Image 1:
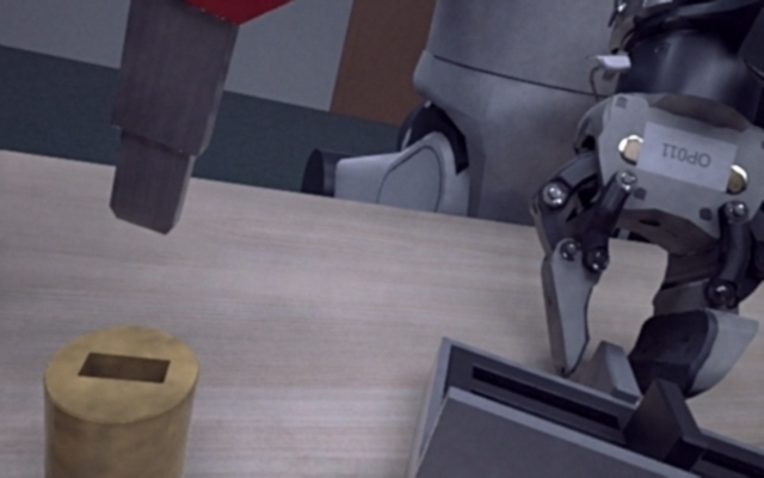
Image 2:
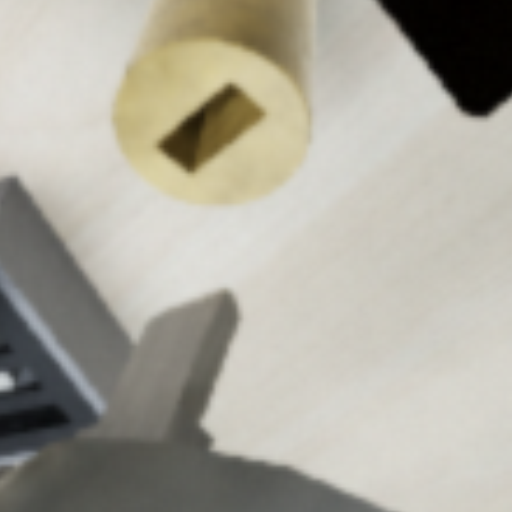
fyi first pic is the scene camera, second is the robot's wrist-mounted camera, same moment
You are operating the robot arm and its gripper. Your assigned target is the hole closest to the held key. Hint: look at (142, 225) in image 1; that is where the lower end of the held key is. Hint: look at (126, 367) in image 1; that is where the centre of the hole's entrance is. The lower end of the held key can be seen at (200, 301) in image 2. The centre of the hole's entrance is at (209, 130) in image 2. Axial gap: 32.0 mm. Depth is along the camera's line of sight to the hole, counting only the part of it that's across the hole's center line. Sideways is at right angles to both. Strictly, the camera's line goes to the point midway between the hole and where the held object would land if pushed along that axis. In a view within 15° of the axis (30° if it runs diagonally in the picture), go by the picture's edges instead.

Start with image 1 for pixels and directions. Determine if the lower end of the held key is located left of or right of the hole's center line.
Right
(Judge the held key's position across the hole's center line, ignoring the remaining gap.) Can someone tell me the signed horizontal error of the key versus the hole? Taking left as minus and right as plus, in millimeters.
+1.1 mm
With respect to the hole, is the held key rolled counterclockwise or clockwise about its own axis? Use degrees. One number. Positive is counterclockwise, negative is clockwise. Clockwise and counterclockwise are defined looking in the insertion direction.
-8
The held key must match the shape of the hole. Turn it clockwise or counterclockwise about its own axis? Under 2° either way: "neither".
Counterclockwise
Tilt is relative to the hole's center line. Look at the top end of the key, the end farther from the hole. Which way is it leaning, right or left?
Right
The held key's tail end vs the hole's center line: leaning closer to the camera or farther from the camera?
Closer
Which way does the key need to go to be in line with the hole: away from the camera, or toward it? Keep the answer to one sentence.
It needs to go toward the camera.
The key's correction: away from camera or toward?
Toward the camera.
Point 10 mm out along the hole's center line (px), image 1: (128, 329)
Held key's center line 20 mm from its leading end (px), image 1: (161, 134)
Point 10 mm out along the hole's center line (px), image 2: (201, 170)
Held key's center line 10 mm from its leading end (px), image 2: (173, 363)
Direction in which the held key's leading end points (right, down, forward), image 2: [0.31, -0.59, 0.75]
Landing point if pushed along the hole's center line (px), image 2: (227, 147)
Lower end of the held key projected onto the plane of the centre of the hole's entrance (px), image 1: (132, 355)
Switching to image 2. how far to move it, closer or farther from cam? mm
closer, 2.5 mm
